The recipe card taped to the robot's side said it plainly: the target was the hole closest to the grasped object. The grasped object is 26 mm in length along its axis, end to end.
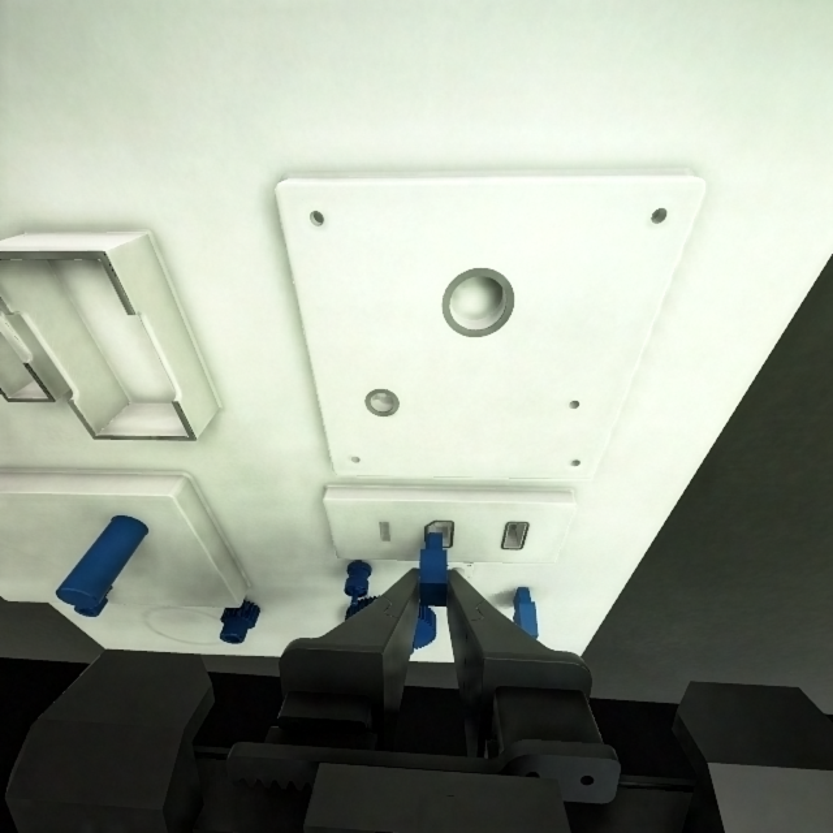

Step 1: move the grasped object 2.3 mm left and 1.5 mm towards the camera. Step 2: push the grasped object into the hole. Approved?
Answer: No. That move goes the wrong way. Move the grasped object 2.3 mm right and 1.5 mm towards the camera. Then slide it straight in.
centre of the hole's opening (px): [439, 534]
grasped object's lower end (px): [434, 542]
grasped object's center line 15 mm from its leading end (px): [433, 571]
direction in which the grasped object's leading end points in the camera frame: [0.05, -0.63, 0.77]
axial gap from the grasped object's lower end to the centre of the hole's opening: 3.4 mm
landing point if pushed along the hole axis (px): [434, 536]
